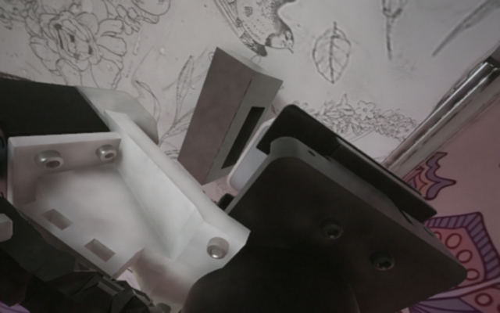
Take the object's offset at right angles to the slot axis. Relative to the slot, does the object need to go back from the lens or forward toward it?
Back from the lens, 18.6 mm.
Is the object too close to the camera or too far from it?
Too close
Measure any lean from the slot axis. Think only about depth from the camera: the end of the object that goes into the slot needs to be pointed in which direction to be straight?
Away from the camera
